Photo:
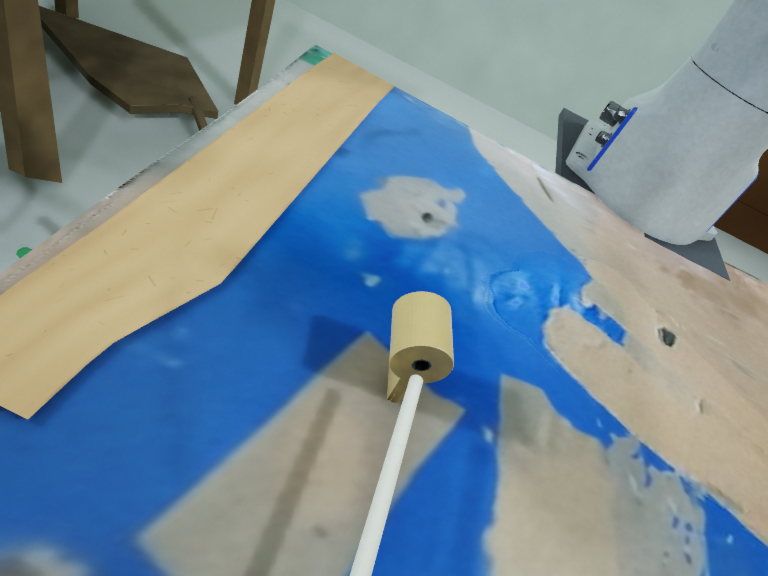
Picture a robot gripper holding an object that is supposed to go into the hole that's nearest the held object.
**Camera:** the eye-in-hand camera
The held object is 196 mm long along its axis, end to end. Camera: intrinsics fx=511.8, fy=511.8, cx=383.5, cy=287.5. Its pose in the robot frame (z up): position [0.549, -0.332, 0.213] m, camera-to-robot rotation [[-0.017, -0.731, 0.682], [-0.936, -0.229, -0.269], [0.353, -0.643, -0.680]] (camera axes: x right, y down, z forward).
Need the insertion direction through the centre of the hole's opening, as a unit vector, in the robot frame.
[1.00, -0.07, 0.00]
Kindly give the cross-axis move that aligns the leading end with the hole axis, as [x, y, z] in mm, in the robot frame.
[-0.1, -1.9, 0.8]
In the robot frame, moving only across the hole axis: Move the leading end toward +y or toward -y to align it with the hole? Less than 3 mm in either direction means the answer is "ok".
ok
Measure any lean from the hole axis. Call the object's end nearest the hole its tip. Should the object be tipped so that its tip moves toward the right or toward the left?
Its tip should move toward the left.
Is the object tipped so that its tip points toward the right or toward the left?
Its tip points toward the right.
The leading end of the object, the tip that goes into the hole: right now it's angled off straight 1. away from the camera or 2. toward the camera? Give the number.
1
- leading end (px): [417, 377]
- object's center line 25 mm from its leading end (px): [404, 420]
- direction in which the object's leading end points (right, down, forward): [0.26, -0.63, 0.73]
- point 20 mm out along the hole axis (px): [421, 400]
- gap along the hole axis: 7 mm
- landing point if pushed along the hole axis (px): [417, 365]
